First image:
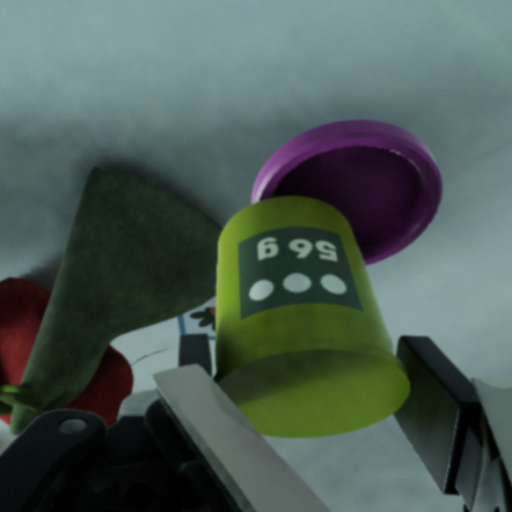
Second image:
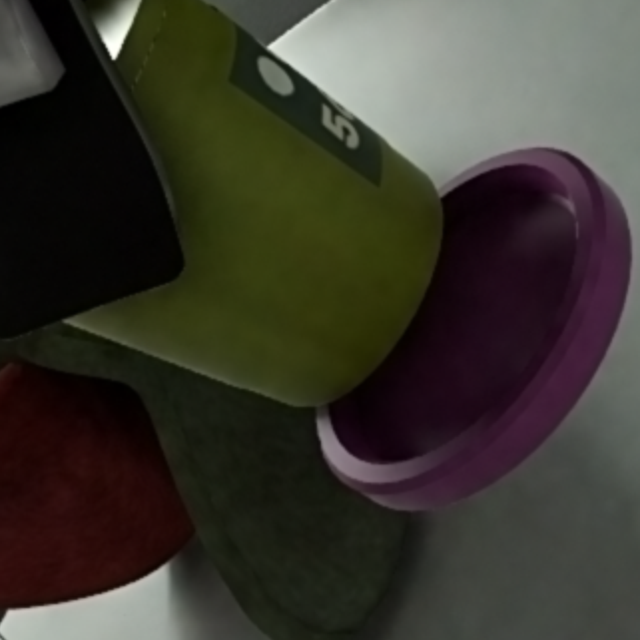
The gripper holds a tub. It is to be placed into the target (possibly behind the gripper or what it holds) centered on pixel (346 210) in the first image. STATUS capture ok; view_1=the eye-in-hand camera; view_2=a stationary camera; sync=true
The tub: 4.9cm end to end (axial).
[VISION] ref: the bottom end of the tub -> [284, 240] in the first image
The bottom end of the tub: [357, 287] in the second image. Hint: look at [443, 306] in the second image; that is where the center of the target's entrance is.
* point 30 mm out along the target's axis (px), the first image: [362, 295]
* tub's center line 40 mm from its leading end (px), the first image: [296, 364]
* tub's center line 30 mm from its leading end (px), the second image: [177, 183]
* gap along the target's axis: 2.4 mm
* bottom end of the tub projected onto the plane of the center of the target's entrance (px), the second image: [370, 296]
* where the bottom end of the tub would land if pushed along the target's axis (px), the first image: [283, 234]

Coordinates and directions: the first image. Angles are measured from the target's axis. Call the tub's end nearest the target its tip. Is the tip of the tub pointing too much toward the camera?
Yes

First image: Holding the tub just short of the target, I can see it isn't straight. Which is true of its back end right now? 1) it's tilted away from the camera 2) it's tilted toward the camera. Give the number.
1

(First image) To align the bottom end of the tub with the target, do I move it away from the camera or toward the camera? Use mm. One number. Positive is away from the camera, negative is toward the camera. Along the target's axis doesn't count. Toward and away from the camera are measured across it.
-5.3

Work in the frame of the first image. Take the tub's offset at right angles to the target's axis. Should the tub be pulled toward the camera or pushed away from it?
pulled
